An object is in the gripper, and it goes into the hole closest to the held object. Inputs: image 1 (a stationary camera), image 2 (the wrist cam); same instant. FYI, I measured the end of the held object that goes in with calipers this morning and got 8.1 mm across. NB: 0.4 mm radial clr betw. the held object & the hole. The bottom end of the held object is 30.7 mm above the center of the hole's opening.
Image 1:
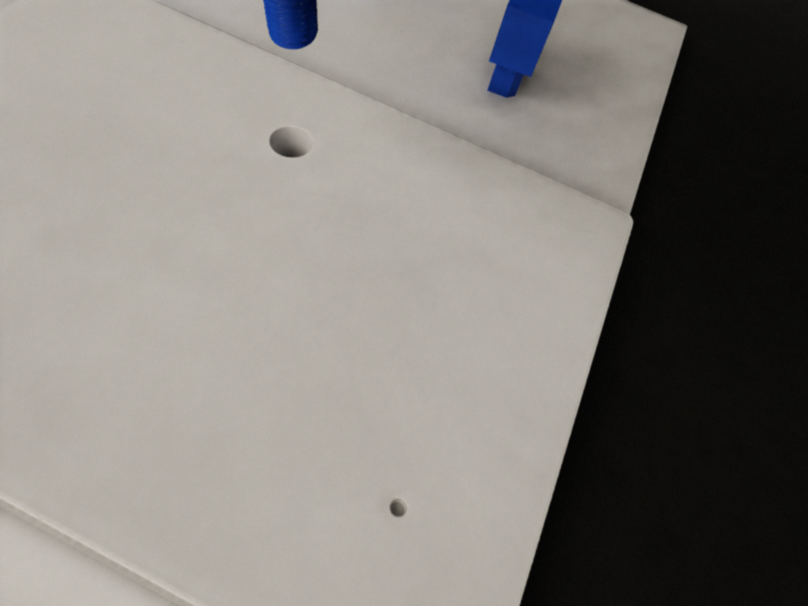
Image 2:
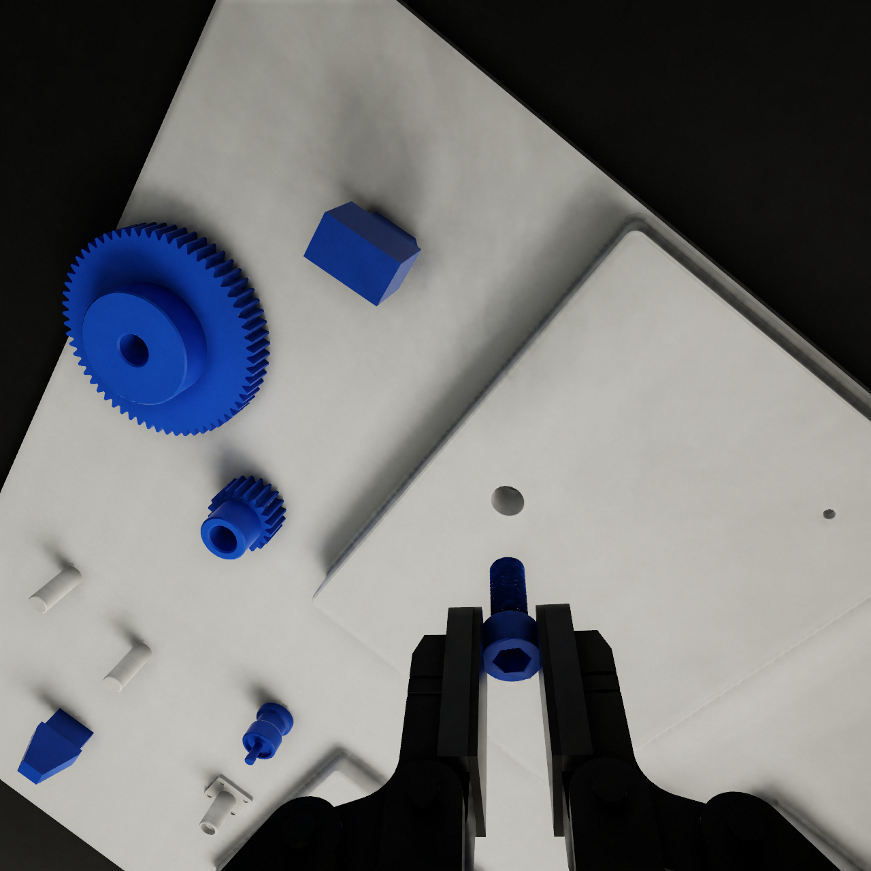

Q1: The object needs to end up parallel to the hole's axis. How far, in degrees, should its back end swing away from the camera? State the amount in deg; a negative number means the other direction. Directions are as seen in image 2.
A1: -1

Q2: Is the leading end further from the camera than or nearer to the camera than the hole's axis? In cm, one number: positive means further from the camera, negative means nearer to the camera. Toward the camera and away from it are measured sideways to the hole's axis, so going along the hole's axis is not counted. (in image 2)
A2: -0.2

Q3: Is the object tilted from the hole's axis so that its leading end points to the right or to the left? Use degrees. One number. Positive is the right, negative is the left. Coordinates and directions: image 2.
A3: -14

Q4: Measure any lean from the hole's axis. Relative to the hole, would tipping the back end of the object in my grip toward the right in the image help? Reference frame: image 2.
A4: No
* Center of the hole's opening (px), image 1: [291, 141]
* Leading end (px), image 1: [292, 29]
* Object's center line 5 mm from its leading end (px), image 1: [290, 5]
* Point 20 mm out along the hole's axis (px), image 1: [289, 61]
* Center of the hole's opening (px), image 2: [507, 501]
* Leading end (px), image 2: [507, 569]
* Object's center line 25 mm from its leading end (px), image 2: [511, 649]
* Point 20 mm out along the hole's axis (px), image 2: [491, 541]
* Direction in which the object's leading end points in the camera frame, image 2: [0.05, -0.51, 0.86]
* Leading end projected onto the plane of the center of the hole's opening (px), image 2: [529, 503]
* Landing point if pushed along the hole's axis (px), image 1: [294, 161]
